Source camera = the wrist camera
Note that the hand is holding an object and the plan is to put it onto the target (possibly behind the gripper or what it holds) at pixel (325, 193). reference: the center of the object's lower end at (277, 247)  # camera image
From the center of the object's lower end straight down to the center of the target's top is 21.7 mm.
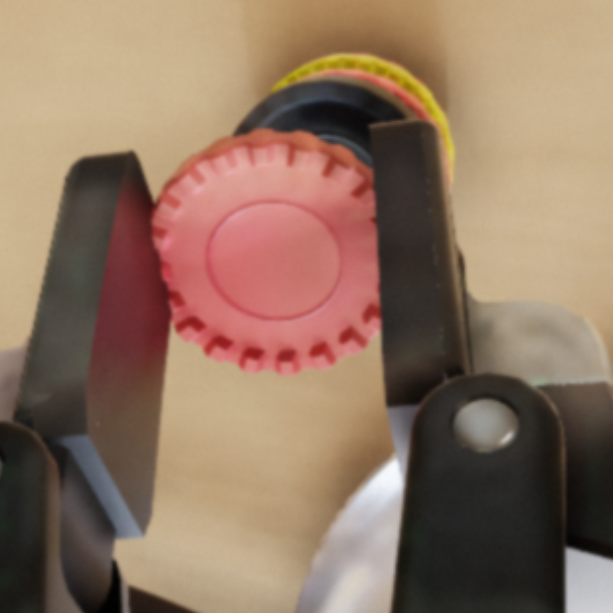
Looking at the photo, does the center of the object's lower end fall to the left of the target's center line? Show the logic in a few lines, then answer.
Leading end at (277, 247), target at (325, 193)
Gap along the axis ≈ 21.7 mm
Pushed straight on, it lands at (317, 203)
Its miss has a component of 7.3 px left
Scale that way ≈ 6.87 px/mm
Offset = 7.3 / 6.87 = 1.1 mm
Answer: Yes

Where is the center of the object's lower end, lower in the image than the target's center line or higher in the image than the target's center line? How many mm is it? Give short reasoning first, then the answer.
Leading end at (277, 247), target at (325, 193)
Gap along the axis ≈ 21.7 mm
Pushed straight on, it lands at (317, 203)
Its miss has a component of 10.5 px toward the bottom of the picture
Scale that way ≈ 6.83 px/mm
Offset = 10.5 / 6.83 = 1.5 mm
Answer: Lower, 1.5 mm

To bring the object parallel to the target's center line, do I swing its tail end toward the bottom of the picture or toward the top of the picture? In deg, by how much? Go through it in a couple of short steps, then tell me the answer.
Leading end at (277, 247)
10 mm back along its center line: (271, 288)
If it were straight, that would be at (254, 272)
The difference has a component of 15.7 px toward the bottom of the picture
At about 8.19 px/mm, that's 15.7 / 8.19 = 1.9 mm
Its tail end leans asin(1.9 / 10) = 11° that way, so its leading end points toward the top of the picture
Answer: Up, 11 degrees
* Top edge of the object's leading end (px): (274, 126)
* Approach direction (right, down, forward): [0.24, -0.32, 0.91]
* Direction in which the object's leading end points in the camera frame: [0.06, -0.51, 0.86]
